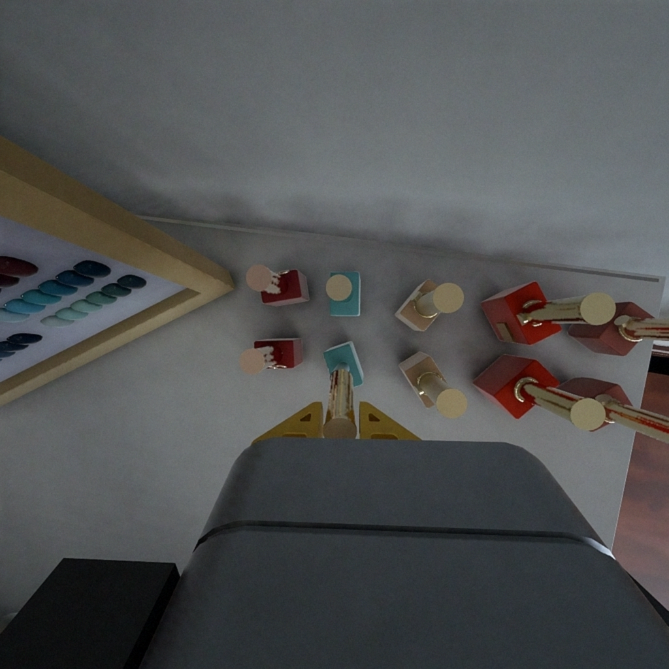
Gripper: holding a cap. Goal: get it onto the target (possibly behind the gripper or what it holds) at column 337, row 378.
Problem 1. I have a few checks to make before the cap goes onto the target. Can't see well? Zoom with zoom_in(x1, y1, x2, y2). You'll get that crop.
zoom_in(280, 350, 380, 450)
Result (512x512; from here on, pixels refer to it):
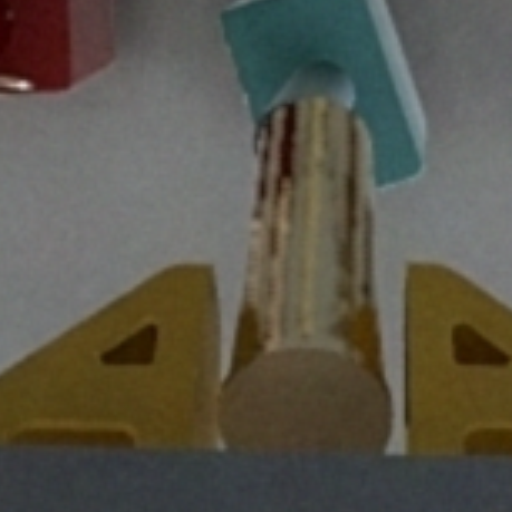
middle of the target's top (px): (294, 142)
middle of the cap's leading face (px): (315, 147)
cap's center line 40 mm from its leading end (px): (306, 384)
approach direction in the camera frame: [0.11, -0.03, 0.99]
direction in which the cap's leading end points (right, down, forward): [0.04, -0.37, 0.93]
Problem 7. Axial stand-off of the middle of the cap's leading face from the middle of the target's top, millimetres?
Can't tell exactly when looking along the axis: roughly 0 to 13 mm. A side view would settle it.
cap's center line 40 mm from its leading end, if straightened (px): (276, 234)
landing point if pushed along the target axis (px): (318, 141)
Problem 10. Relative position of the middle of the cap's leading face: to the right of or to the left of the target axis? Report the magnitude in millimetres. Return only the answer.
right, 2.7 mm
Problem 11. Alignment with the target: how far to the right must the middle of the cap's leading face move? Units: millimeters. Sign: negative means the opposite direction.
-2.7
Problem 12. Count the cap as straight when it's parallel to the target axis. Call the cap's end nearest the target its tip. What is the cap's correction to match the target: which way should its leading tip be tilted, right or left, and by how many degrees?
Right, 3.4 degrees
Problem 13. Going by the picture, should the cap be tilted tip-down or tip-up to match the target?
tip-down
